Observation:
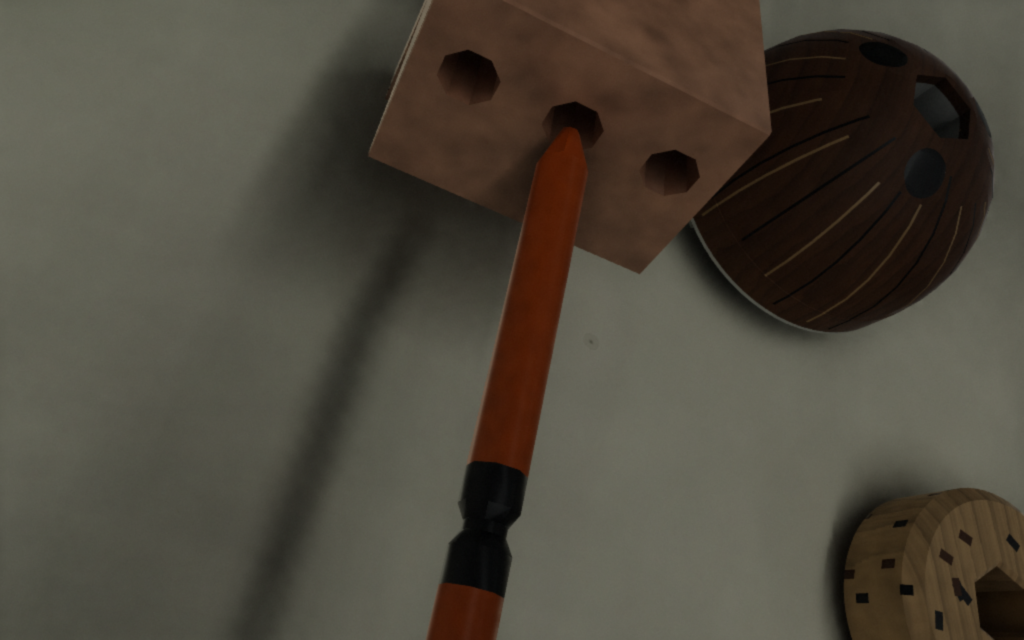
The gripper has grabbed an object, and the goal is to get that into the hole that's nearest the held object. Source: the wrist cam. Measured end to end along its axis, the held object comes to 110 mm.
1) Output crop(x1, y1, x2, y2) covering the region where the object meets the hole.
crop(470, 60, 720, 310)
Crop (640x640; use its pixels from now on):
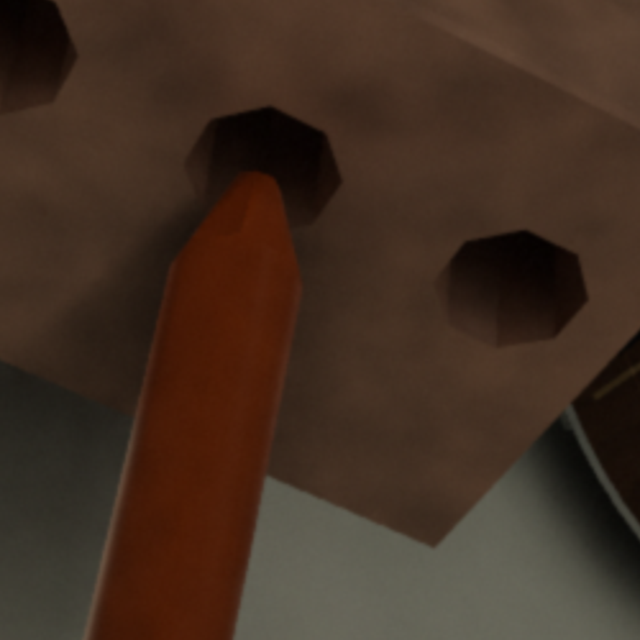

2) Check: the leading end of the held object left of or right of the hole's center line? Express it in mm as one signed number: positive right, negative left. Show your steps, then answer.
Leading end at (255, 187), hole at (262, 172)
Gap along the axis ≈ 0.4 mm
Pushed straight in, it lands at (256, 182)
Its miss has a component of 4.7 px left
Scale that way ≈ 18.67 px/mm
Offset = 4.7 / 18.67 = 0.3 mm
Answer: -0.3

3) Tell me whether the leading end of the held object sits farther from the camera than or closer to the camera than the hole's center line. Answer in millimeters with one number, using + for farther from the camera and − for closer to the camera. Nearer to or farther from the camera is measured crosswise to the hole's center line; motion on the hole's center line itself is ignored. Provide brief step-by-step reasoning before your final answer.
Leading end at (255, 187), hole at (262, 172)
Gap along the axis ≈ 0.4 mm
Pushed straight in, it lands at (256, 182)
Its miss has a component of 10.3 px farther from the camera
Scale that way ≈ 15.13 px/mm
Offset = 10.3 / 15.13 = 0.7 mm
Answer: 0.7

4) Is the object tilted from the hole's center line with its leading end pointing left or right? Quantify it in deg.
3° right

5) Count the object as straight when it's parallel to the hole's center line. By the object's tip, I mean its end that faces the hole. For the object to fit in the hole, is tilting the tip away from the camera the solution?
Yes

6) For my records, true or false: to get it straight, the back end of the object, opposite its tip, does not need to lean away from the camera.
True
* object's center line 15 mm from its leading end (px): (205, 417)
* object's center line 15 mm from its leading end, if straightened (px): (226, 379)
